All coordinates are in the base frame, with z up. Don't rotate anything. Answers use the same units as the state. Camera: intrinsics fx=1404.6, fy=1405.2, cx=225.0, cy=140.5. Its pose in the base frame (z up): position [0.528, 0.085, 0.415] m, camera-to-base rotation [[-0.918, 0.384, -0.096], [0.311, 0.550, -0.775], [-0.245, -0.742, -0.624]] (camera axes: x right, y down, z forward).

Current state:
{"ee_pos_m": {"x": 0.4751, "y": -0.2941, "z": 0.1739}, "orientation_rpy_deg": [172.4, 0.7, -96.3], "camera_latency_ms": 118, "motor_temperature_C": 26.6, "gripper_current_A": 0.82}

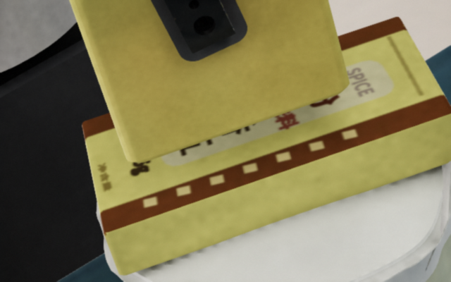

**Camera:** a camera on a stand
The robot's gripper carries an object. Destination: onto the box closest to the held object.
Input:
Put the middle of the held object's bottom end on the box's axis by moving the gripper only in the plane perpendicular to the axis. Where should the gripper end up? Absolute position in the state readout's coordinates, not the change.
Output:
{"x": 0.4681, "y": -0.2862, "z": 0.1739}
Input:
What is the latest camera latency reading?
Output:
118 ms
